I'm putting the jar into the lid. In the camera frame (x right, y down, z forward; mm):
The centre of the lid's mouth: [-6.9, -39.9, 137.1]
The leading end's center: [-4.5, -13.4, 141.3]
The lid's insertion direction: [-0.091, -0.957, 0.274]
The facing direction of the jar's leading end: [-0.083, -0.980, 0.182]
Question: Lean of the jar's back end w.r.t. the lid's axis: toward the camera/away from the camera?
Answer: Away
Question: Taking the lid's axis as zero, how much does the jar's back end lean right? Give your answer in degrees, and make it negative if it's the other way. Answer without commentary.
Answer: -0.4
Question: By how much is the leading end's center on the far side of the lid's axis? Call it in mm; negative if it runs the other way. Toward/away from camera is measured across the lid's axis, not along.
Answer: 11.3
